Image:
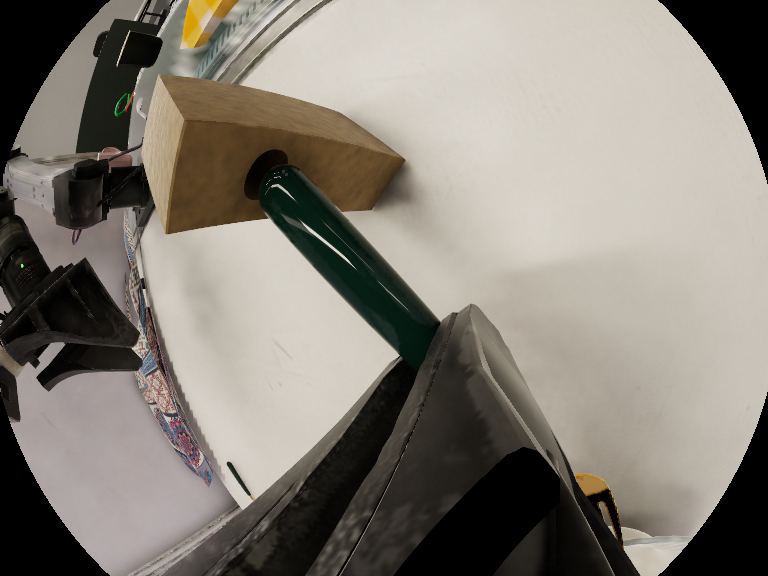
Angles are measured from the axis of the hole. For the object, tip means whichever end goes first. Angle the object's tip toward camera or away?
away
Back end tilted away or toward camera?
away
